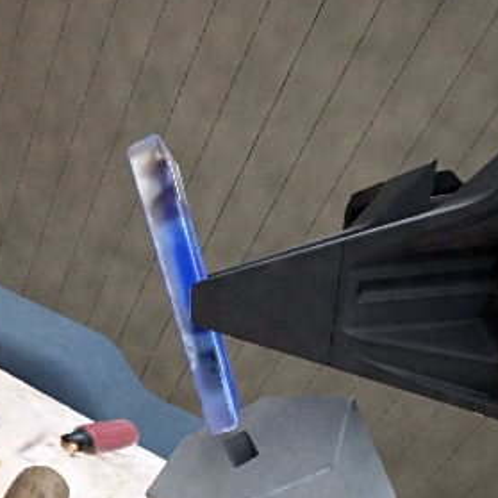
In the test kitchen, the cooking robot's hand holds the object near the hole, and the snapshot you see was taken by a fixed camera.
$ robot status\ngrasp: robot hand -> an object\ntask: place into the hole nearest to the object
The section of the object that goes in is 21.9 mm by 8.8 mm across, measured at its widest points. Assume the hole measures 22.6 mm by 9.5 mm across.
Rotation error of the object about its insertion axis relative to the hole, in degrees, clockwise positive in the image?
+14
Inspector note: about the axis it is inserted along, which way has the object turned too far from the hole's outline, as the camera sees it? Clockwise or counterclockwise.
clockwise
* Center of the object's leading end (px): (225, 421)
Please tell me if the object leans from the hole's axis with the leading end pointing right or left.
Left
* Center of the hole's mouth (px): (238, 448)
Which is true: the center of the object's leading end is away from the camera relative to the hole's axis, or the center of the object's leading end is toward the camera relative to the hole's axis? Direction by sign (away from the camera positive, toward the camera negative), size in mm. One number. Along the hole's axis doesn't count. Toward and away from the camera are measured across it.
+4.5
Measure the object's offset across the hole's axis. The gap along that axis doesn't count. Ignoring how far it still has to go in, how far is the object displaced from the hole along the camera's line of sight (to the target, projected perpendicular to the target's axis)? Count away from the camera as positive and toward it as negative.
+4.5 mm
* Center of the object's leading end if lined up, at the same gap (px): (227, 427)
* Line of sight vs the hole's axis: 64°
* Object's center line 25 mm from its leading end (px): (206, 350)
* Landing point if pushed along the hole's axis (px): (237, 442)
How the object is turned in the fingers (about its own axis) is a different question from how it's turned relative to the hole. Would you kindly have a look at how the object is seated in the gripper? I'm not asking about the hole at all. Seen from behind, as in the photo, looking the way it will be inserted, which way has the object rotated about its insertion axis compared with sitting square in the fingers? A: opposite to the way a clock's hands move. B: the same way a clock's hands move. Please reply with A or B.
B
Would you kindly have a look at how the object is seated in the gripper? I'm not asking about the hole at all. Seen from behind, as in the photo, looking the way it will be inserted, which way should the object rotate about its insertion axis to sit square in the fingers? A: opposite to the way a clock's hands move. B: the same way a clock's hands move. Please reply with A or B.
A
